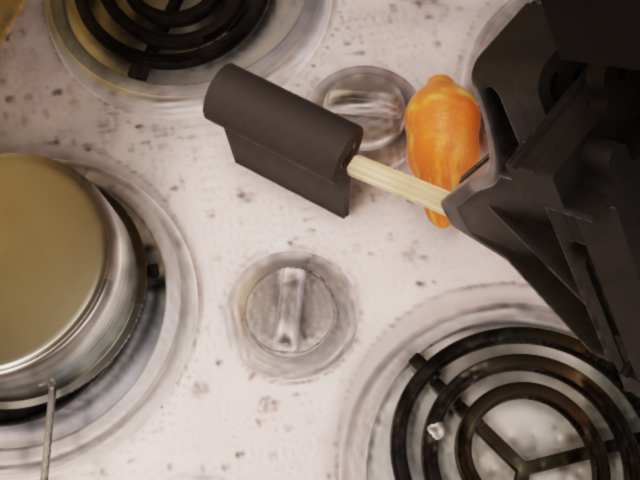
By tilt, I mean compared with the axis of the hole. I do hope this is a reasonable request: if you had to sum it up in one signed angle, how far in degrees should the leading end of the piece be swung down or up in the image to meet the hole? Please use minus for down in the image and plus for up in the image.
+4°
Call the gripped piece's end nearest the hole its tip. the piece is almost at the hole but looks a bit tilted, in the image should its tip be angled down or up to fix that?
its tip should be angled up.
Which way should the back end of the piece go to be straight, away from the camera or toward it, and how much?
Away from the camera, 9 degrees.
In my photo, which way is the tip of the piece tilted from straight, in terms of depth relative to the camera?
Away from the camera
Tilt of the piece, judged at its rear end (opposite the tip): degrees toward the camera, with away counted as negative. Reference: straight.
9°
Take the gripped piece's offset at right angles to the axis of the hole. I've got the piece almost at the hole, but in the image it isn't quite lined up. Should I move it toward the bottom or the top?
top
